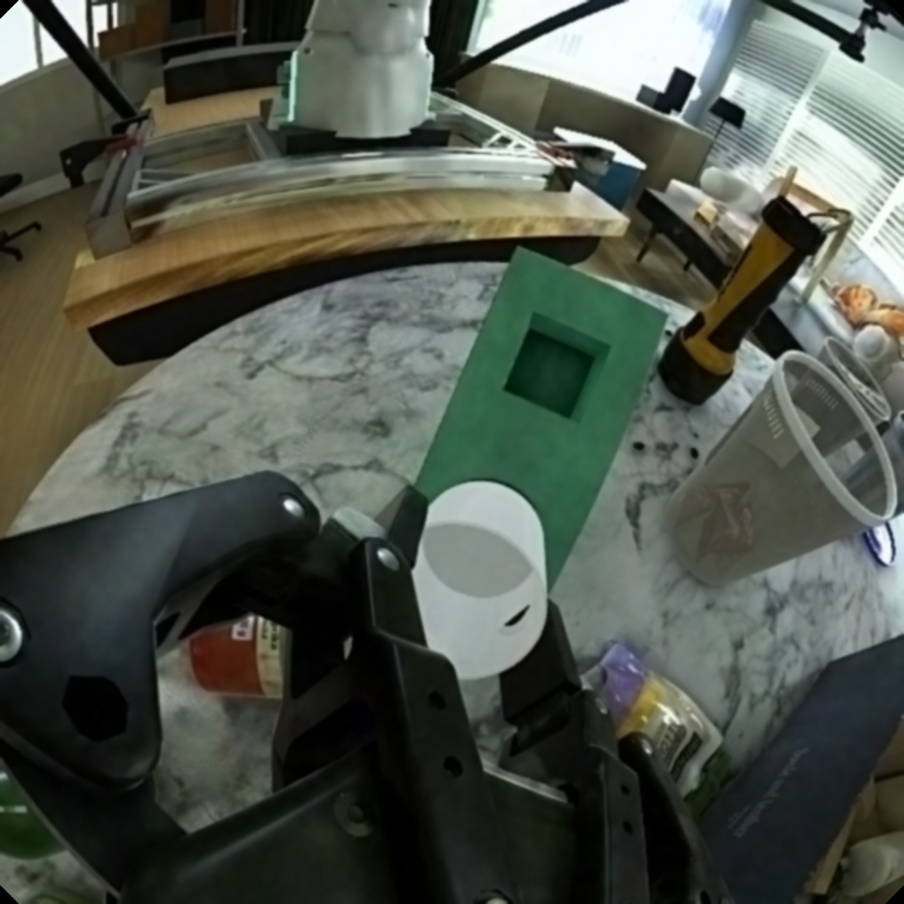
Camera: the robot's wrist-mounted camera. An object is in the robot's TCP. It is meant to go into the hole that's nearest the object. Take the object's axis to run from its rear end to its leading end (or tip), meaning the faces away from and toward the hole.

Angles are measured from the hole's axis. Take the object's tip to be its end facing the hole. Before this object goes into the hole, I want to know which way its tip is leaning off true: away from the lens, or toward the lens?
Toward the lens

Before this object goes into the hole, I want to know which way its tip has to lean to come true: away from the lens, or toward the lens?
Away from the lens

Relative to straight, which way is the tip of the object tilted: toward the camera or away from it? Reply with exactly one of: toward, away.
toward

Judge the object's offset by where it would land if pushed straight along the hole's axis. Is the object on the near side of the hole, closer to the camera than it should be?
Yes

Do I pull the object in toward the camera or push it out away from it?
Push it out away from the camera, 1.9 mm.

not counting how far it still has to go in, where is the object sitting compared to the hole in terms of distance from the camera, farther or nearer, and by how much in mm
nearer, 1.9 mm

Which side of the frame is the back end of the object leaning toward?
Left

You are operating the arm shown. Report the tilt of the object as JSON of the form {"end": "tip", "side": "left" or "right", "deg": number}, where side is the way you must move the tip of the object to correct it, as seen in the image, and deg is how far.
{"end": "tip", "side": "left", "deg": 4}
